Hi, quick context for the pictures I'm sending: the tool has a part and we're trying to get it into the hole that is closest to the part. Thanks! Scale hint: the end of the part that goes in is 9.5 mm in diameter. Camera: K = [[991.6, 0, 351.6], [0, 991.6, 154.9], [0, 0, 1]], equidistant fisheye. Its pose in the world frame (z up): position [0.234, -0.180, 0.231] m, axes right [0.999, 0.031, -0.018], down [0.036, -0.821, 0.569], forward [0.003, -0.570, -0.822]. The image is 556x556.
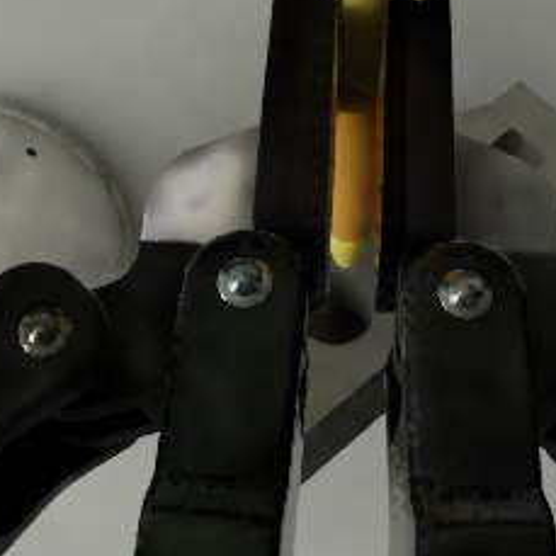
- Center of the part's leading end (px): (346, 258)
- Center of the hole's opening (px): (334, 307)
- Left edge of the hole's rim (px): (295, 306)
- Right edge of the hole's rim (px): (374, 308)
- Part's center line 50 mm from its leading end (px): (356, 100)
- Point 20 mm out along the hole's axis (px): (335, 263)
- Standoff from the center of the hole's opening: 0.0130 m
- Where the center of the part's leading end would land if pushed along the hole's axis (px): (345, 286)
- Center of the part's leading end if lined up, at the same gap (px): (335, 280)

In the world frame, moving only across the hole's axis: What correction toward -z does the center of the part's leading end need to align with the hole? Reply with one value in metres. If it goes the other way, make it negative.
-0.0041

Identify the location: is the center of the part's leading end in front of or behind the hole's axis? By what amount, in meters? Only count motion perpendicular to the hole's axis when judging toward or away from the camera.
Behind, 0.0045 m

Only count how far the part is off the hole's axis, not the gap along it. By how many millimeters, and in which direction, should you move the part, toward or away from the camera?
4.5 mm toward the camera

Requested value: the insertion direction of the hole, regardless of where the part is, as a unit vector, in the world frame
[0.00, -0.91, -0.41]

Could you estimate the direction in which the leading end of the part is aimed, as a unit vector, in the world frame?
[-0.01, -0.92, -0.40]

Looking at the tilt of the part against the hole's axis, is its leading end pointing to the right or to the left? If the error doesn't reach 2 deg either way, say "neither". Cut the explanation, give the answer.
neither

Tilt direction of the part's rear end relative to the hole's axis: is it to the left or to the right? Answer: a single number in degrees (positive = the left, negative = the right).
-1
